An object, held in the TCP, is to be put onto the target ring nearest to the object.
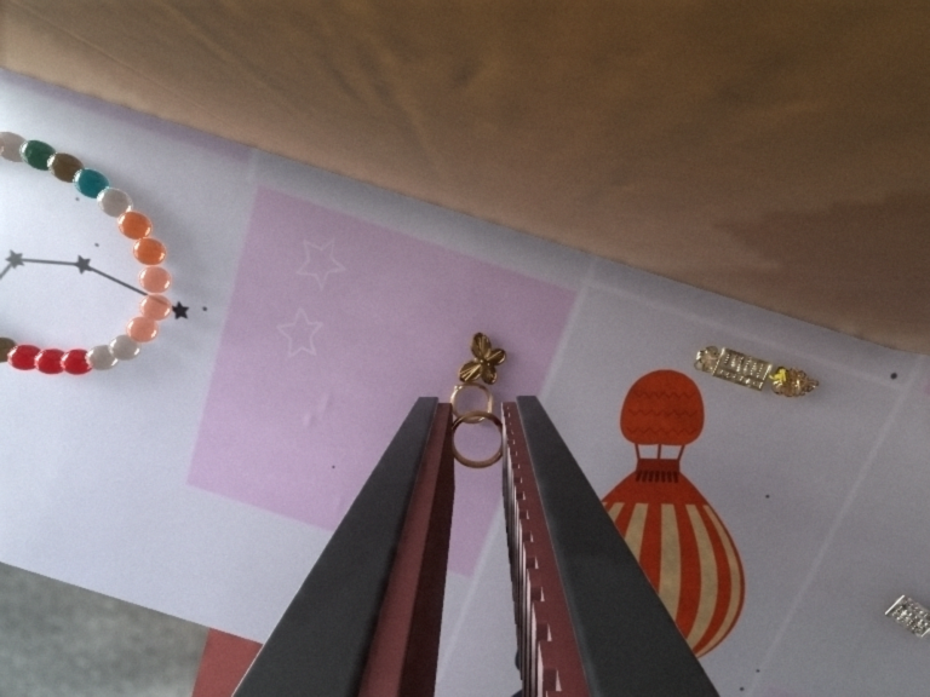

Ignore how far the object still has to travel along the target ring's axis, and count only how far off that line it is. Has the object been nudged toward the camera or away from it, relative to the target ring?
Toward it
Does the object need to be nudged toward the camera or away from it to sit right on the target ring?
Away from it
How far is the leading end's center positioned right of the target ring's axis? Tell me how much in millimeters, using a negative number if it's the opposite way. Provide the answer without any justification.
+2.6
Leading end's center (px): (479, 436)
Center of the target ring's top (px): (470, 403)
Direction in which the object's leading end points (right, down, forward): [0.03, -0.15, 0.99]
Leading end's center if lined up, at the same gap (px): (466, 445)
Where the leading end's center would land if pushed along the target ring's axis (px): (479, 396)
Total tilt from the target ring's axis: 0.5 degrees
